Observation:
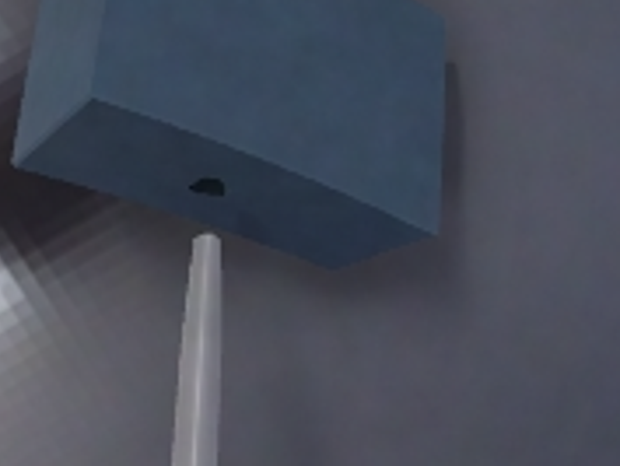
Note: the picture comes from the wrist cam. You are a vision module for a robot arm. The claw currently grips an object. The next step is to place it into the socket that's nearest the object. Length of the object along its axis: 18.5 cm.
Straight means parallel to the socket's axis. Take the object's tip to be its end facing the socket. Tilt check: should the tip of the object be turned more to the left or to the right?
right
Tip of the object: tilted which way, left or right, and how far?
2° to the left
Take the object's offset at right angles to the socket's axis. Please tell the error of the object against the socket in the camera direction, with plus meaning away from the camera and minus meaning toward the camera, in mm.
-2.0 mm
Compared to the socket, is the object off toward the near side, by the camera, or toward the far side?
Toward the near side, 2.0 mm.
